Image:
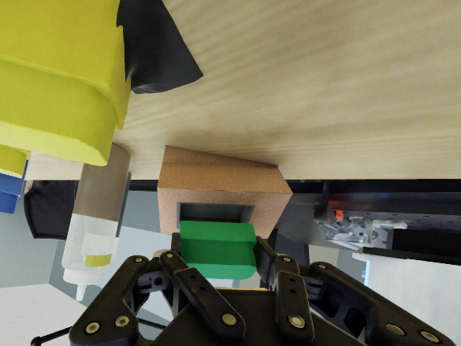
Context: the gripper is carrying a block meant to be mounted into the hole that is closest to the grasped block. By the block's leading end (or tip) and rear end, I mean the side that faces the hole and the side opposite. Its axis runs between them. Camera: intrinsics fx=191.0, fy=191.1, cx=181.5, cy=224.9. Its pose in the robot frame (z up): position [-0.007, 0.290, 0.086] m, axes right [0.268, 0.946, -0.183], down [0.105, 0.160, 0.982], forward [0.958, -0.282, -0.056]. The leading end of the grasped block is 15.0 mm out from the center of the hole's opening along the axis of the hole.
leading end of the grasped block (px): (213, 232)
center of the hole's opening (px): (213, 217)
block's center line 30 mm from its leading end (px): (216, 262)
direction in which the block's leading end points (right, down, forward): [0.03, -0.79, 0.61]
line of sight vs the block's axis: 55 degrees
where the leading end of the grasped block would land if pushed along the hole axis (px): (212, 221)

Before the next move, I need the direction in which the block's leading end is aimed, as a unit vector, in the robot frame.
[0.51, -0.27, -0.82]

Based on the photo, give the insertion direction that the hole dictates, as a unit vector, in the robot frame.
[0.59, -0.27, -0.76]

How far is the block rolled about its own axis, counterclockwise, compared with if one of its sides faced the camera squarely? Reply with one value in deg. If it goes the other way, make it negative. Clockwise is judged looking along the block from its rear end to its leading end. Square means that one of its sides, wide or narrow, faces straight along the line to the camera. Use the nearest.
-12

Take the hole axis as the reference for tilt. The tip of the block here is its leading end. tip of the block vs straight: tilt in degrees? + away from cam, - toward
-6°

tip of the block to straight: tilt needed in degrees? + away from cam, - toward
+6°

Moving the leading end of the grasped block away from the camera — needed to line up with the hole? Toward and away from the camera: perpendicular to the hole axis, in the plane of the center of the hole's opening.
no

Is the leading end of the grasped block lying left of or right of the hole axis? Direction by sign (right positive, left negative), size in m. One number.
-0.0009

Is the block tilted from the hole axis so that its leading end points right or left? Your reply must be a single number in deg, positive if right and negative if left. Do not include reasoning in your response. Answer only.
1

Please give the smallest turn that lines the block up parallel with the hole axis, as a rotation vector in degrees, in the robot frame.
[-1, -6, 1]
